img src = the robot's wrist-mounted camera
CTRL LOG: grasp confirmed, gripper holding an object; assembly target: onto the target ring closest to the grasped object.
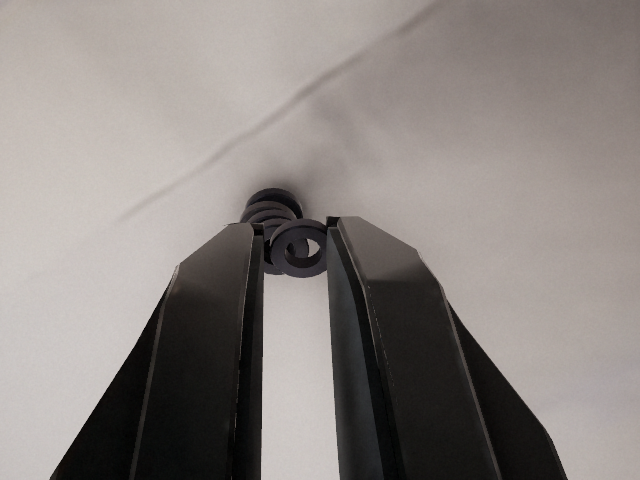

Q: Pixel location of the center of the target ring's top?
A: [278, 251]

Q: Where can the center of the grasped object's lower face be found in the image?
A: [302, 244]

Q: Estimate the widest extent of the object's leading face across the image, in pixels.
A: 66 px

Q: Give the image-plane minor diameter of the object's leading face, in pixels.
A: 53 px

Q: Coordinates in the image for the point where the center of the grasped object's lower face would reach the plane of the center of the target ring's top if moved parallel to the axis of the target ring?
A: [301, 231]

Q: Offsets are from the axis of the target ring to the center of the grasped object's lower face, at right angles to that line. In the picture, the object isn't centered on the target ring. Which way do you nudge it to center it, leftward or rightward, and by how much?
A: Leftward, 4 mm

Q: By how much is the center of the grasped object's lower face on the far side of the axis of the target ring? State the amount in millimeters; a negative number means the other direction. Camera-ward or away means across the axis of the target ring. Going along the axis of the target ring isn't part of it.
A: -3

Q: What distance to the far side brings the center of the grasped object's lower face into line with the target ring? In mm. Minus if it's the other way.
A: 3

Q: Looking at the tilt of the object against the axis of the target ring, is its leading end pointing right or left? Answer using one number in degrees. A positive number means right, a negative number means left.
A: 2
